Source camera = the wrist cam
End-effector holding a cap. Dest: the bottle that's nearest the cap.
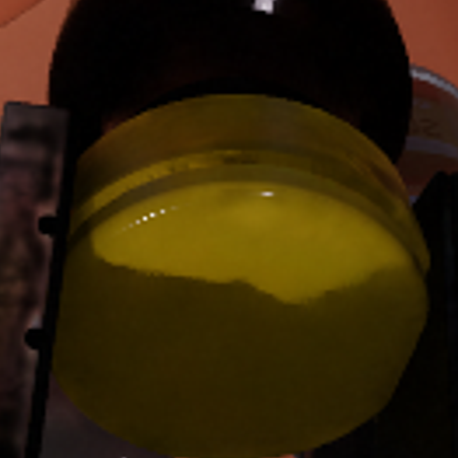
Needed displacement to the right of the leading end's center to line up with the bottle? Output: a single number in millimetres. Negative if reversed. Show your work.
Leading end at [231, 251], bottle at [233, 204]
Gap along the axis ≈ 9.9 mm
Pushed straight on, it lands at [230, 206]
Its miss has a component of 3.6 px to the left
Scale that way ≈ 8.6 px/mm
Offset = 3.6 / 8.6 = 0.4 mm
Final answer: 0.4
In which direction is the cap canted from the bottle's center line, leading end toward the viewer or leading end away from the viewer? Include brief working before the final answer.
If it were straight, the cap would be seen about 31° from end-on
It's seen about 40° from end-on
Its rear end leans 40 - 31 = 9° away from the viewer, so its leading end points toward the viewer
Final answer: toward
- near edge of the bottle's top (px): [229, 75]
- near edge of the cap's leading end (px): [227, 93]
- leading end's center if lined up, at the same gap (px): [234, 248]
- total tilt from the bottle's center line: 9 degrees
